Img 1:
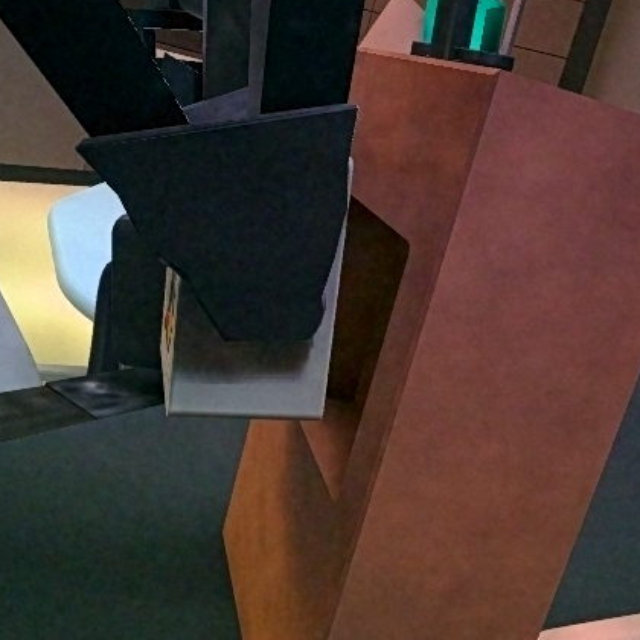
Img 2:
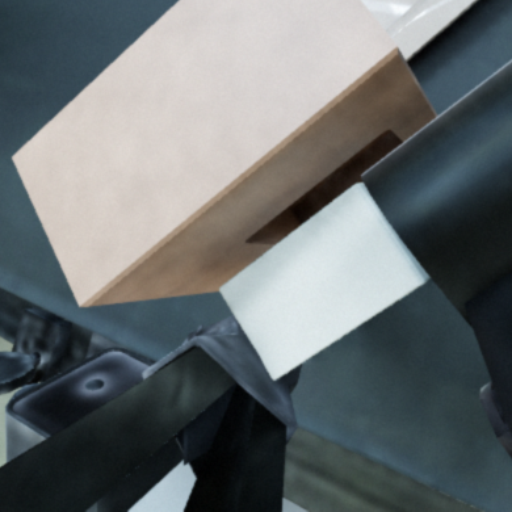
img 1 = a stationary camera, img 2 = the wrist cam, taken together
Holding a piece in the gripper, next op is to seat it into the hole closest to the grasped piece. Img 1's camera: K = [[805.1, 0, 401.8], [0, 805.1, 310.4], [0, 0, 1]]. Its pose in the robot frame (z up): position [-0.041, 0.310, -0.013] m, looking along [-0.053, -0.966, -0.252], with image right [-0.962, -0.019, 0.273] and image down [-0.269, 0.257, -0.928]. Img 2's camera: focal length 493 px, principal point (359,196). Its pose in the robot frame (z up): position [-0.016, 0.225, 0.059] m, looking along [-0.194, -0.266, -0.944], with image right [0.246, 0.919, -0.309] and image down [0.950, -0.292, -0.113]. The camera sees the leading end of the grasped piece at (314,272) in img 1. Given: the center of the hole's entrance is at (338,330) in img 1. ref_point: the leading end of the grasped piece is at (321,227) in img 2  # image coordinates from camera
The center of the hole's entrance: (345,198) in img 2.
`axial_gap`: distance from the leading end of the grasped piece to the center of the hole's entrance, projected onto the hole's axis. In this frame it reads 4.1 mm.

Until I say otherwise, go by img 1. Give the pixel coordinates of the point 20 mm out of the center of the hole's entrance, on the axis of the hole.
(208,308)
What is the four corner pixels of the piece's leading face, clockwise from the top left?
(305,149), (358,157), (325,424), (282,354)
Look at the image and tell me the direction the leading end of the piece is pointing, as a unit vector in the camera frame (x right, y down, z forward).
[0.94, 0.07, 0.32]
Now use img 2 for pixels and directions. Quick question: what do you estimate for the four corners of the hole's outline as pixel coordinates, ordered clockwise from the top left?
(242,243), (388,127), (425,163), (315,246)
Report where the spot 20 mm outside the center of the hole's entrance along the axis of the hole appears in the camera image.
(392,268)
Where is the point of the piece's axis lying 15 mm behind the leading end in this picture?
(358,284)
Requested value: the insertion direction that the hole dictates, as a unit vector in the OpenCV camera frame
[-0.54, -0.79, 0.27]
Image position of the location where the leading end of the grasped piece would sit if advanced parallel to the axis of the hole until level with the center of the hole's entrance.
(311,213)
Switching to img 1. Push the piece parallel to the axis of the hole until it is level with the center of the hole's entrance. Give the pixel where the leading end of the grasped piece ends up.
(338,276)
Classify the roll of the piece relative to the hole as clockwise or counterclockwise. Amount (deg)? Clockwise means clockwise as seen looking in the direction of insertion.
7° counterclockwise
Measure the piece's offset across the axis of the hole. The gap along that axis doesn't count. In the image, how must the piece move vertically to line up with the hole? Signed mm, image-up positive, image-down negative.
-8.3 mm
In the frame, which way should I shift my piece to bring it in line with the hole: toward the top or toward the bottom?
bottom
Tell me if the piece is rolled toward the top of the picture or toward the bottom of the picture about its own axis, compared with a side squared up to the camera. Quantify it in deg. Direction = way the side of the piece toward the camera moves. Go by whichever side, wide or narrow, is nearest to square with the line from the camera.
9° down
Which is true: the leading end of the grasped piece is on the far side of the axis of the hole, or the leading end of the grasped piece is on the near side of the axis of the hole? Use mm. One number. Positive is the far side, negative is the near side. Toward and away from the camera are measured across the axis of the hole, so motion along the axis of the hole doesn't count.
4.8
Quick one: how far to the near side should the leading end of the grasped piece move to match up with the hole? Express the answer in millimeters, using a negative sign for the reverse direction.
4.8
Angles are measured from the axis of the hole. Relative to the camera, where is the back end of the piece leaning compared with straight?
Away from the camera
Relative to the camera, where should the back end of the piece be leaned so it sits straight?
Toward the camera
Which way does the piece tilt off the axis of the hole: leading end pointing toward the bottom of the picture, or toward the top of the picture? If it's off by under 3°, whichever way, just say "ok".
Up
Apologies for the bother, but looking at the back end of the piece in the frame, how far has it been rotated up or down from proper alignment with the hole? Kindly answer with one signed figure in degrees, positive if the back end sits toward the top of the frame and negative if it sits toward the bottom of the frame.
-6°
